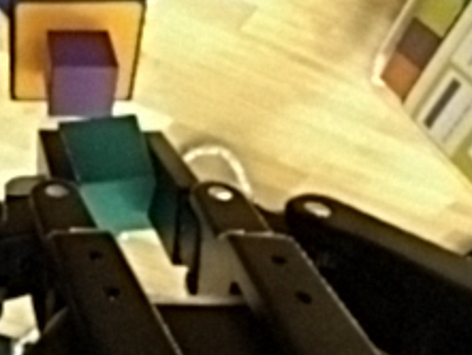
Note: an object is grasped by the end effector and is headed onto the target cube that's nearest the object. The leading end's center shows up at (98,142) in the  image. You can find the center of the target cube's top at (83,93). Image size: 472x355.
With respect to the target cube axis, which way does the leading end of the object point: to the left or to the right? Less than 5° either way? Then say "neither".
neither
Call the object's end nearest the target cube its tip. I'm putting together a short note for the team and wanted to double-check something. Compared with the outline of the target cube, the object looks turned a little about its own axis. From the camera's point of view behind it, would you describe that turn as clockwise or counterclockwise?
Counterclockwise
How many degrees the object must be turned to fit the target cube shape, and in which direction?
10° clockwise
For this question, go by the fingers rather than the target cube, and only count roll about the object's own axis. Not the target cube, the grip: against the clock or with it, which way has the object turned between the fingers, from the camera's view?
against
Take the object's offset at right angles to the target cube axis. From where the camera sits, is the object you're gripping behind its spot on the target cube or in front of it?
In front
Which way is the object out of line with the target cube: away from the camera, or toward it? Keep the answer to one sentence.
It is out of line toward the camera.
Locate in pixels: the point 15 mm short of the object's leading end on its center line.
(106,180)
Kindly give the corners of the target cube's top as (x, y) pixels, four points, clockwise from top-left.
(51,66), (121,67), (113,119), (47,118)
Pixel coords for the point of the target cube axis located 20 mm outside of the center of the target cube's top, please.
(90,132)
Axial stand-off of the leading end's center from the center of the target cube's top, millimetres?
26.9 mm
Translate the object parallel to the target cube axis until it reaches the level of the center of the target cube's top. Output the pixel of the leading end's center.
(87,89)
